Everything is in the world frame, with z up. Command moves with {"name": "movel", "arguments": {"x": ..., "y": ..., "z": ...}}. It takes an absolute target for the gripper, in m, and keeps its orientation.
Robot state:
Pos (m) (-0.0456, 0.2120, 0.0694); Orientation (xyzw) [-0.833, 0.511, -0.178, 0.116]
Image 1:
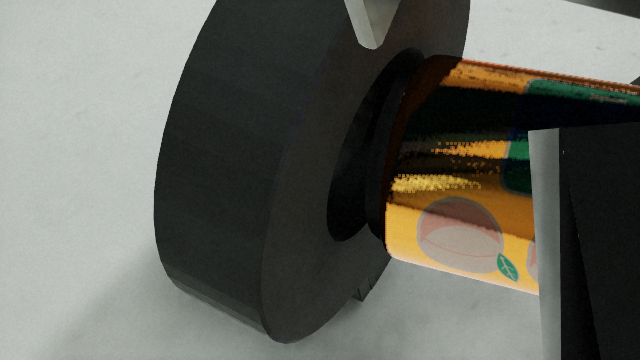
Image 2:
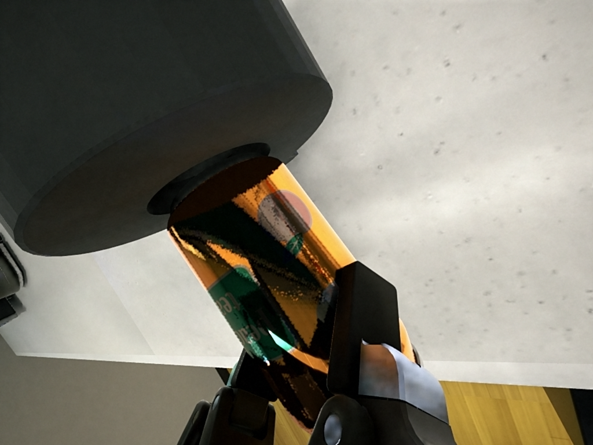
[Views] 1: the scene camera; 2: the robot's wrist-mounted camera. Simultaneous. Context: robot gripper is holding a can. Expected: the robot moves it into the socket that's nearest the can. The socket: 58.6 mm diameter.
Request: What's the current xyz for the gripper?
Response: (-0.0456, 0.2120, 0.0694)
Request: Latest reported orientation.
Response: [-0.833, 0.511, -0.178, 0.116]
